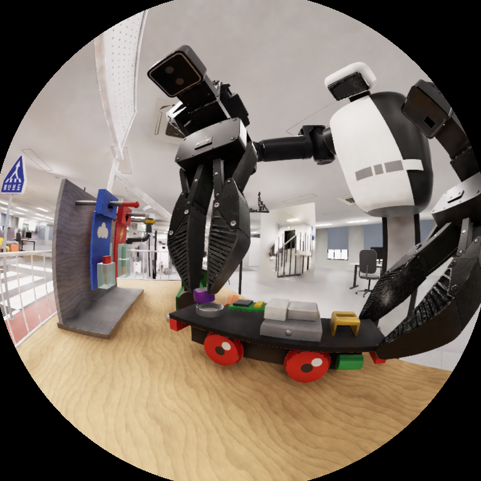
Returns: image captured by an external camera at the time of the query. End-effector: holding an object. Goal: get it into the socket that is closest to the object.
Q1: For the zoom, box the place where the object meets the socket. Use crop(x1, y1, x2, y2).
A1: crop(150, 260, 250, 360)
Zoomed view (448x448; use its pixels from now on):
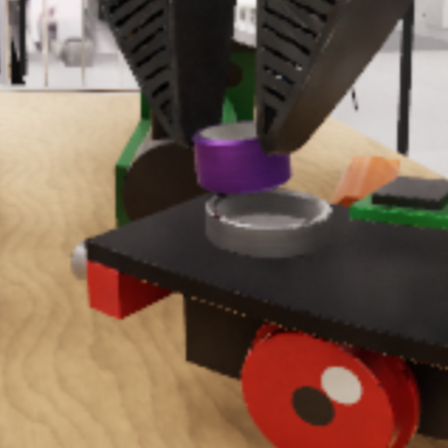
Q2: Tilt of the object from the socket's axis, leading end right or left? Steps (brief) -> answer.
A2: Leading end at (245, 181)
10 mm back along its center line: (239, 130)
If it were straight, that would be at (245, 130)
The difference has a component of 6.2 px left
At about 5.33 px/mm, that's 6.2 / 5.33 = 1.2 mm
Its top leans asin(1.2 / 10) = 7° that way, so its leading end points right
Final answer: Right
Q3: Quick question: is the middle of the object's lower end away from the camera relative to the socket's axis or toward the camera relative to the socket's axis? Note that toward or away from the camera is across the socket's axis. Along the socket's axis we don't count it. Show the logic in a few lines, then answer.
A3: Leading end at (245, 181), socket at (268, 206)
Gap along the axis ≈ 3.1 mm
Pushed straight in, it lands at (245, 196)
Its miss has a component of 9.2 px away from the camera
Scale that way ≈ 1.69 px/mm
Offset = 9.2 / 1.69 = 5.4 mm
Final answer: Away
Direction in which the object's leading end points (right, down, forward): [0.08, 1.00, -0.05]
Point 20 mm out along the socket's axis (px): (270, 101)
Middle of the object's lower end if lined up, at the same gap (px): (269, 190)
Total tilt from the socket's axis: 7°
